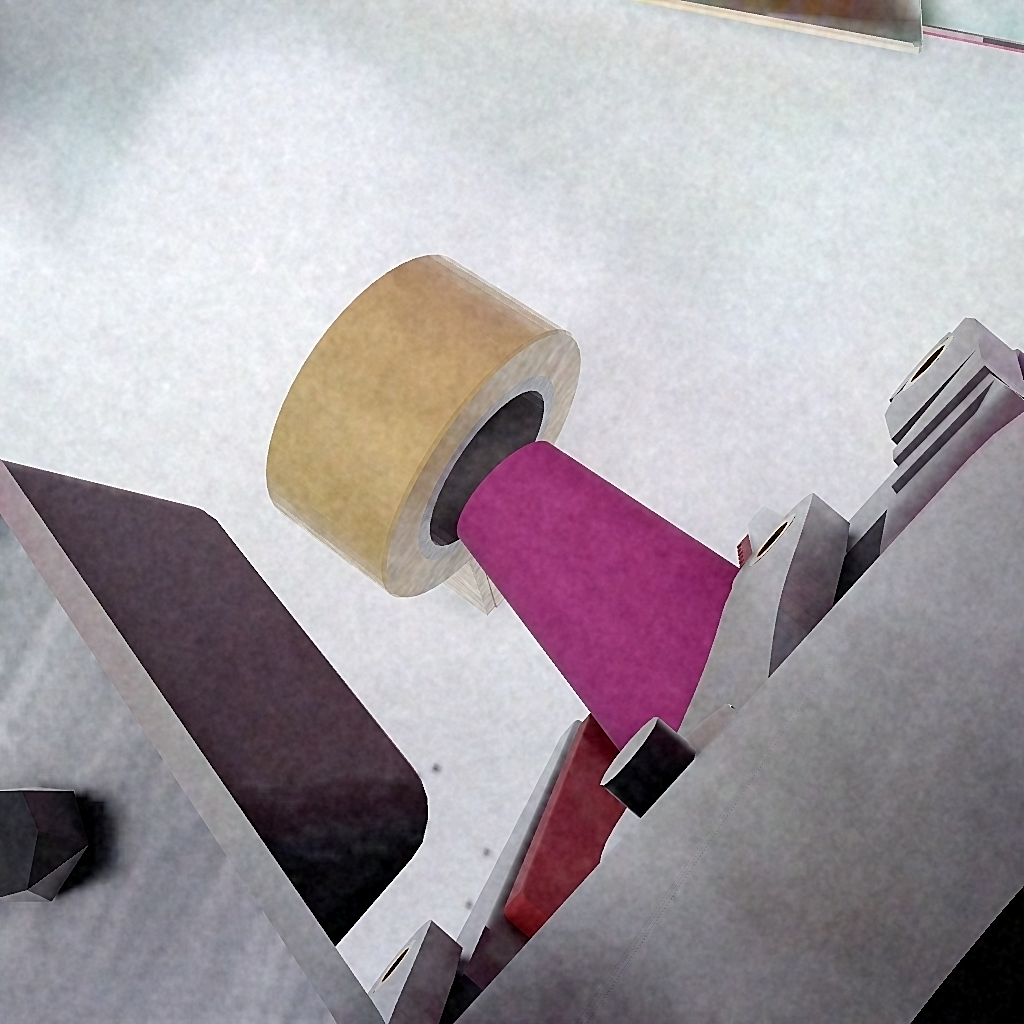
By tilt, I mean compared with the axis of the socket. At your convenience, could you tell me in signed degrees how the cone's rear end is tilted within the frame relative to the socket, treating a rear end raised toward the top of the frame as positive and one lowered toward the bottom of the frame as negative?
-8°
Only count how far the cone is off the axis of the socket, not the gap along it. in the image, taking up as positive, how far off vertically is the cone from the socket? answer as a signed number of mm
-1 mm
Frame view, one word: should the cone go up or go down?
up
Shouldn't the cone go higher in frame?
Yes
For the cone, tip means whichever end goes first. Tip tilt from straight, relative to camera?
4° away from the camera.
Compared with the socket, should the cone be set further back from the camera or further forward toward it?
Further back
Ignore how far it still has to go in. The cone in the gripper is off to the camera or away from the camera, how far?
To the camera, 2 mm.
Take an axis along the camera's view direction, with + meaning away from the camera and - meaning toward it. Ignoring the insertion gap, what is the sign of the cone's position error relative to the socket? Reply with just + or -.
-
